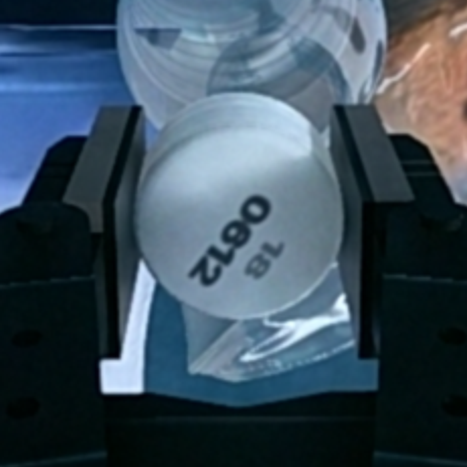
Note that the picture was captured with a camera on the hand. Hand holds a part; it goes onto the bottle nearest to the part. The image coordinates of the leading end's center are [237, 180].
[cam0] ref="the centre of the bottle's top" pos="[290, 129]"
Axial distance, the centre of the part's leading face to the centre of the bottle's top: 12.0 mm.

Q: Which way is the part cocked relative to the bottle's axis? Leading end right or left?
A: right

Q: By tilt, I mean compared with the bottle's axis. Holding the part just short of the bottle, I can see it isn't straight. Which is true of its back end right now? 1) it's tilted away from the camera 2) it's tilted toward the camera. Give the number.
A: 2

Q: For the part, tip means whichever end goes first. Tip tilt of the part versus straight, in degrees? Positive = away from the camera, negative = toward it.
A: +7°
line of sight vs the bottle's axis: 28 deg
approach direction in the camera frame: [-0.13, -0.30, 0.95]
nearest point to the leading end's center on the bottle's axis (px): [303, 163]
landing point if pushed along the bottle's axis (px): [228, 146]
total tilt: 9 deg
